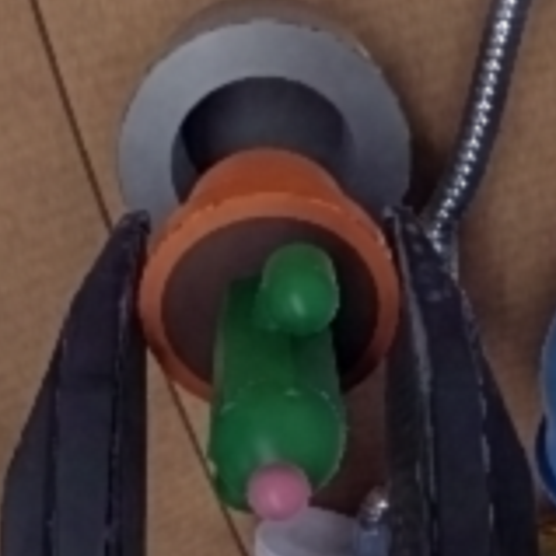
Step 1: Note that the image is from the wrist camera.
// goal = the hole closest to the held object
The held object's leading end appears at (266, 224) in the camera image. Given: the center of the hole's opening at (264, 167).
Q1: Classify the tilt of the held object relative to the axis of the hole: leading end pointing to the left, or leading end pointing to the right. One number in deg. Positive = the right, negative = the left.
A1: 0
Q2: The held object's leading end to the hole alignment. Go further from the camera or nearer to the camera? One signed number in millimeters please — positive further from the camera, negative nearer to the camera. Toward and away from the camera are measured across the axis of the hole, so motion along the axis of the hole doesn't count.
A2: -2
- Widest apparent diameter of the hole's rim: 188 px
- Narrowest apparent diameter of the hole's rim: 175 px
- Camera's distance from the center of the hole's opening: 15.3 cm
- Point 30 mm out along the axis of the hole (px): (266, 231)
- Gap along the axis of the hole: 24 mm
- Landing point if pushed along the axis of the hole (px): (264, 175)
